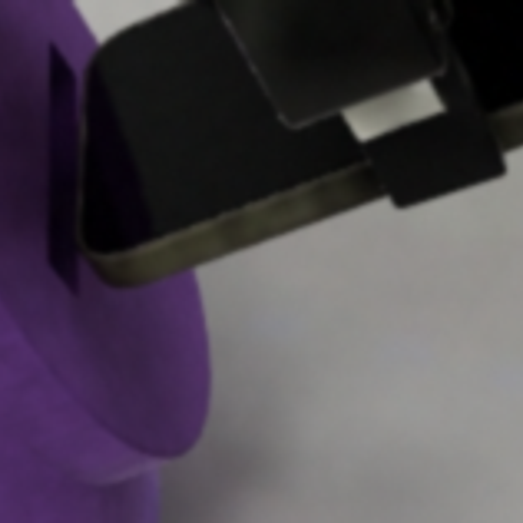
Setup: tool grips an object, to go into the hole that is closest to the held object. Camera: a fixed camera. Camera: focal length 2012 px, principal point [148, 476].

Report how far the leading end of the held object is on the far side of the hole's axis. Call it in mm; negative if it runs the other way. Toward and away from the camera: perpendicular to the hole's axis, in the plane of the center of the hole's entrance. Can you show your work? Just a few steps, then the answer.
Leading end at [87, 168], hole at [63, 162]
Gap along the axis ≈ 5.6 mm
Pushed straight in, it lands at [64, 179]
Its miss has a component of 6.5 px towards the camera
Scale that way ≈ 1.54 px/mm
Offset = 6.5 / 1.54 = 4.2 mm
Final answer: -4.2
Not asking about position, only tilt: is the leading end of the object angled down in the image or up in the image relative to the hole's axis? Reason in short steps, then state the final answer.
Leading end at [87, 168]
50 mm back along its center line: [309, 81]
If it were straight, that would be at [304, 66]
The difference has a component of 15.6 px down in the image
At about 5.1 px/mm, that's 15.6 / 5.1 = 3.1 mm
Its rear end leans asin(3.1 / 50) = 4° that way, so its leading end points up in the image
Final answer: up
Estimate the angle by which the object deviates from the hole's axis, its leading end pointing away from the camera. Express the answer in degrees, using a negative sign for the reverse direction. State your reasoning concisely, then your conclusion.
If it were straight, the object would be seen about 72° from end-on
It's seen about 71° from end-on
Its rear end leans 72 - 71 = 1° towards the camera, so its leading end points away from the camera
Final answer: 1
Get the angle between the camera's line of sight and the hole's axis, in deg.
71
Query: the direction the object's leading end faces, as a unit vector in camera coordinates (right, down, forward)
[-0.89, 0.29, 0.35]
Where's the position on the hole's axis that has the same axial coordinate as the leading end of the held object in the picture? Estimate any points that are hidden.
[86, 152]
